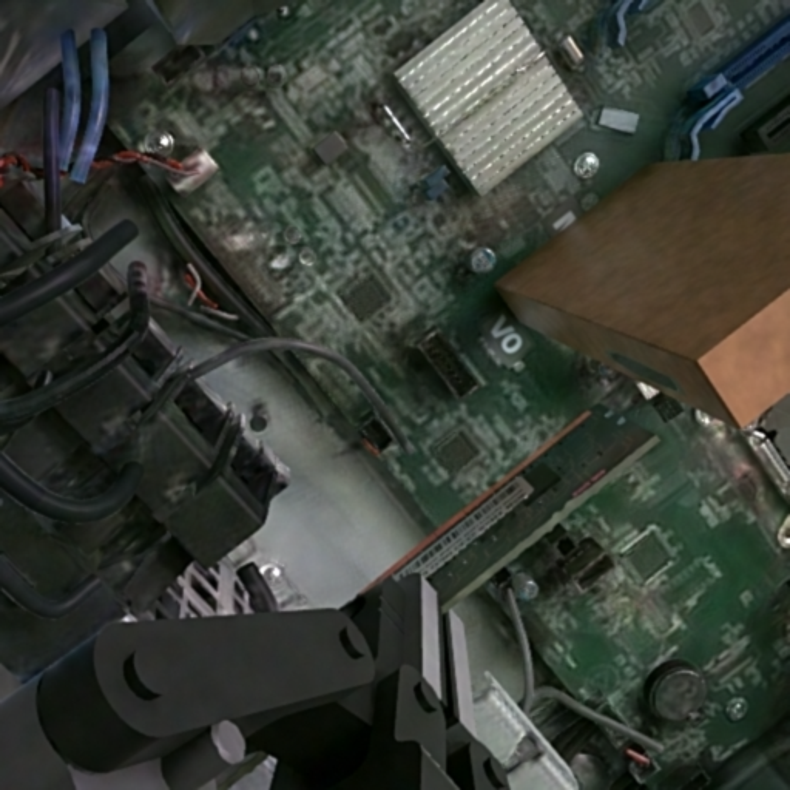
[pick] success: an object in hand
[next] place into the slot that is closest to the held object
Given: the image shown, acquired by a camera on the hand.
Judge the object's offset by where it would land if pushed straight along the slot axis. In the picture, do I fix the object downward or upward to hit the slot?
Fix it upward in the picture.
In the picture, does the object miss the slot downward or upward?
It misses downward in the picture.
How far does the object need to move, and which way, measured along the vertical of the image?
6.4 mm toward the top
